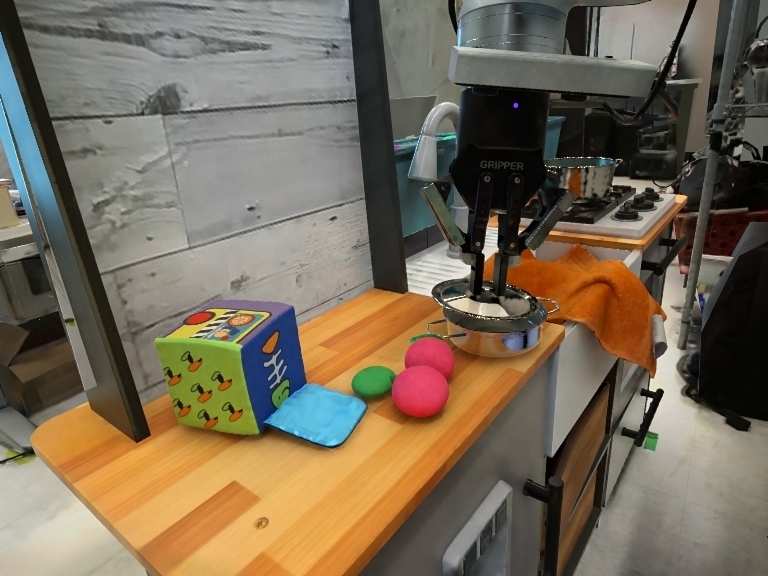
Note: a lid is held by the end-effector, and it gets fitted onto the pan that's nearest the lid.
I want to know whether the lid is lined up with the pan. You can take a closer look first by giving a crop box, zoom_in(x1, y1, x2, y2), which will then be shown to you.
zoom_in(360, 220, 580, 440)
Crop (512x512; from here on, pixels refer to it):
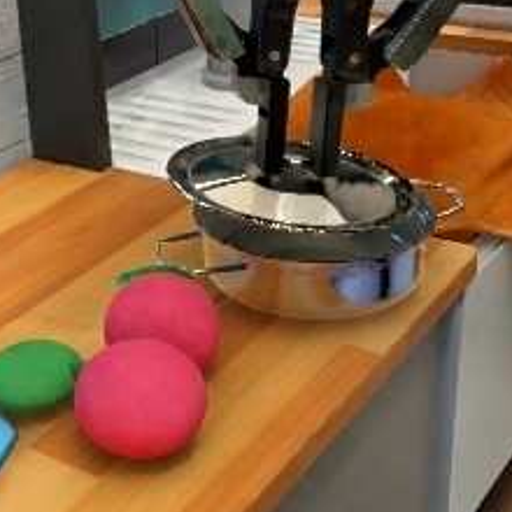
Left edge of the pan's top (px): (192, 206)
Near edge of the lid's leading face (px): (287, 235)
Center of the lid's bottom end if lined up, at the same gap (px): (313, 169)
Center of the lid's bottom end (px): (289, 184)
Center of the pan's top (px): (312, 208)
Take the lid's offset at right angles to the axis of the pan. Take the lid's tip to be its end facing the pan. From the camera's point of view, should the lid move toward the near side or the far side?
Toward the far side.
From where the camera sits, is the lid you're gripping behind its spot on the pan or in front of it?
In front
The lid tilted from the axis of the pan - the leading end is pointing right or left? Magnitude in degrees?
Left, 7.1°
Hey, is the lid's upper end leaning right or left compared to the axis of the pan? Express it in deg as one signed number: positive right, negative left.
+7.1
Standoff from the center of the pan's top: 17.9 mm
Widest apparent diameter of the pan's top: 245 px
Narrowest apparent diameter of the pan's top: 98 px
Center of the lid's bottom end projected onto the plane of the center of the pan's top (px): (289, 225)
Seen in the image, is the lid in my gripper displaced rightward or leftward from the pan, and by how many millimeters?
Leftward, 9.3 mm
